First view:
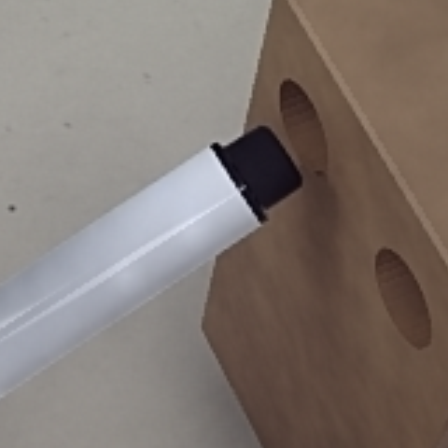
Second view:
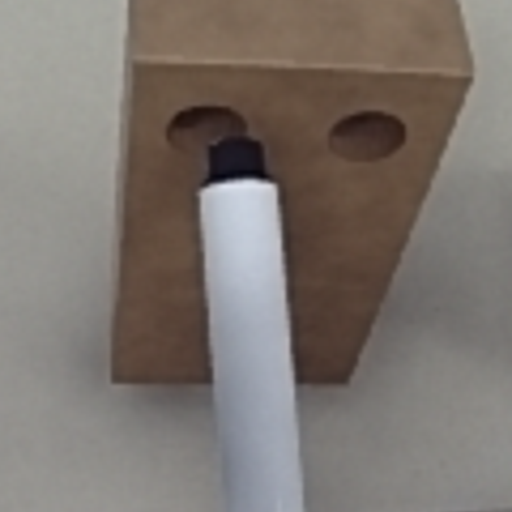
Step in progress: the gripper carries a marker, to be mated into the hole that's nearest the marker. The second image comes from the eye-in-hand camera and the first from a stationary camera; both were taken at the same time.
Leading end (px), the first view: [285, 152]
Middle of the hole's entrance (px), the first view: [303, 127]
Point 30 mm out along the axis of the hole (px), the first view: [23, 232]
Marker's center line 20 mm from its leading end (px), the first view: [113, 265]
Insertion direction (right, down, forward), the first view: [0.89, -0.33, 0.31]
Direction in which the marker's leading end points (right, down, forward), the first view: [0.83, -0.55, 0.01]
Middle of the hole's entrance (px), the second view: [206, 131]
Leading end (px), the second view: [234, 144]
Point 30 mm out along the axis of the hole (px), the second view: [218, 342]
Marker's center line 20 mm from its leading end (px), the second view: [247, 307]
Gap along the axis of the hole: 4 mm
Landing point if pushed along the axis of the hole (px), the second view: [232, 120]
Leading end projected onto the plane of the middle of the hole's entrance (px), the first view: [320, 139]
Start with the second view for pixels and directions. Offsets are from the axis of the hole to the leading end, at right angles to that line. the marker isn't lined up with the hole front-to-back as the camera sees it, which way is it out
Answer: forward, toward the camera
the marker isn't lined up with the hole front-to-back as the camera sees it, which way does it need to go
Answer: back, away from the camera
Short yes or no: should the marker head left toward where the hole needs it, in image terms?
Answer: Yes
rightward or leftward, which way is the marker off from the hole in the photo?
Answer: rightward
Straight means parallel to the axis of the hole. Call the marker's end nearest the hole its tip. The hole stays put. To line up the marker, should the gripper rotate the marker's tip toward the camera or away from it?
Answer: Rotate the tip 22° away from the camera.
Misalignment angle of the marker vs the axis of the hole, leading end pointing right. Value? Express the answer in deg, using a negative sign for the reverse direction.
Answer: -1
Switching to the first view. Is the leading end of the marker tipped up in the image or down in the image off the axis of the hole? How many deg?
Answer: 13° up
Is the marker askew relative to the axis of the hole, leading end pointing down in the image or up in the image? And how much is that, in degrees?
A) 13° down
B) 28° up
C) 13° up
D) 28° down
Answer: C
